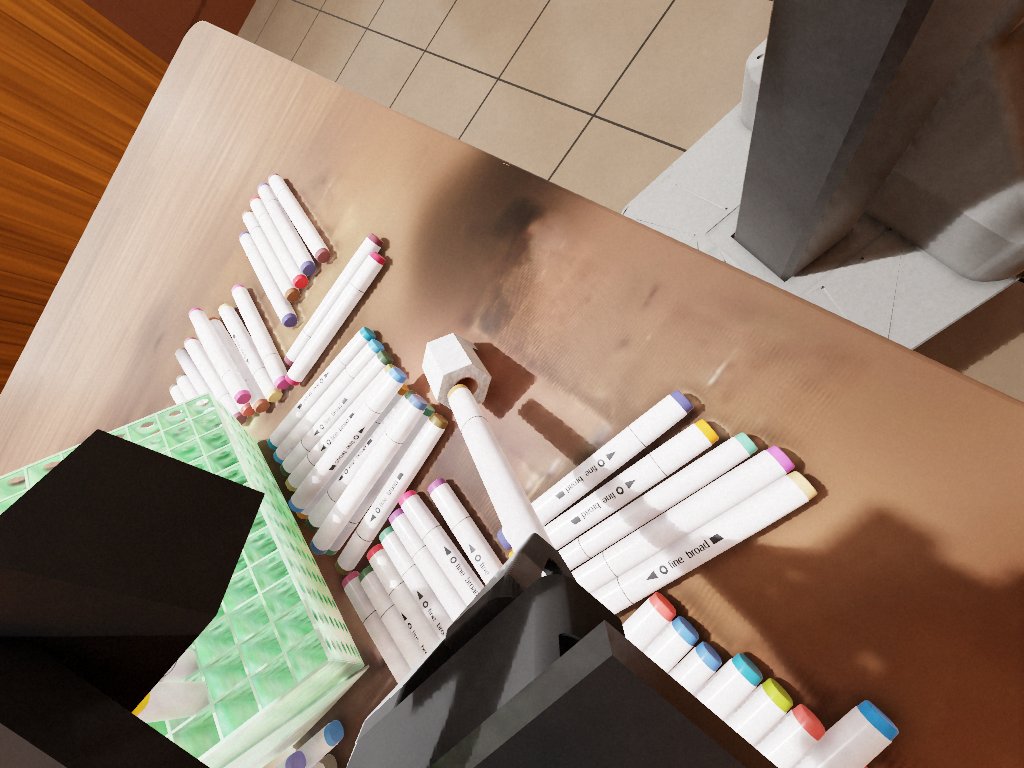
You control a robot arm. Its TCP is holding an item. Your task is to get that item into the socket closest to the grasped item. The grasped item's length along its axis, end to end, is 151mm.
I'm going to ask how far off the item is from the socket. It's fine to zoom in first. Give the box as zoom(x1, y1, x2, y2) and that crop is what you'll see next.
zoom(400, 340, 500, 440)
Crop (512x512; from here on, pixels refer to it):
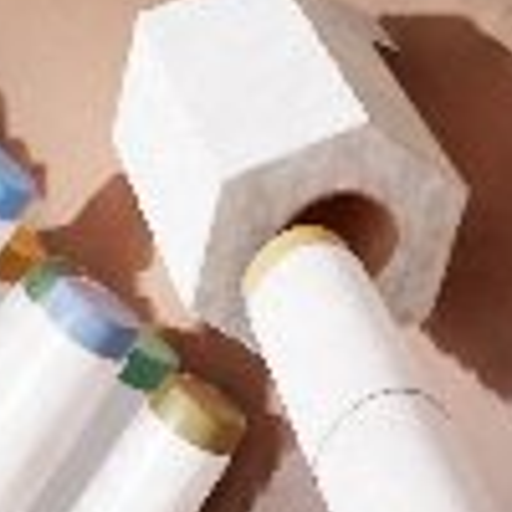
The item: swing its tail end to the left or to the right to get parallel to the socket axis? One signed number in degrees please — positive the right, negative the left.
1
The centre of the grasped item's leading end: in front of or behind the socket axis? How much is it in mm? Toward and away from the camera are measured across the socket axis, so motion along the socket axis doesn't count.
in front, 3.9 mm
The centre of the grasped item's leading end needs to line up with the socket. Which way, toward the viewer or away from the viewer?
away
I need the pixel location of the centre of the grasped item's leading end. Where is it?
[294, 269]
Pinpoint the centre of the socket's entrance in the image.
[330, 251]
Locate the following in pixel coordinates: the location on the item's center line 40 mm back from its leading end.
[391, 468]
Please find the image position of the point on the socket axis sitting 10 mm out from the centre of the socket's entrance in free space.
[353, 294]
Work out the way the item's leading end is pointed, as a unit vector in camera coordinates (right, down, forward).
[-0.37, -0.54, 0.75]
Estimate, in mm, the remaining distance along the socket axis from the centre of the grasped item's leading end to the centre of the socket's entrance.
5.0 mm
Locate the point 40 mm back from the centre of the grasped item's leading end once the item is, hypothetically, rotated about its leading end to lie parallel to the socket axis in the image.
[394, 464]
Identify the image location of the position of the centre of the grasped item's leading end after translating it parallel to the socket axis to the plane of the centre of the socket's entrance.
[284, 248]
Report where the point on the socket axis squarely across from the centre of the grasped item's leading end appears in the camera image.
[342, 272]
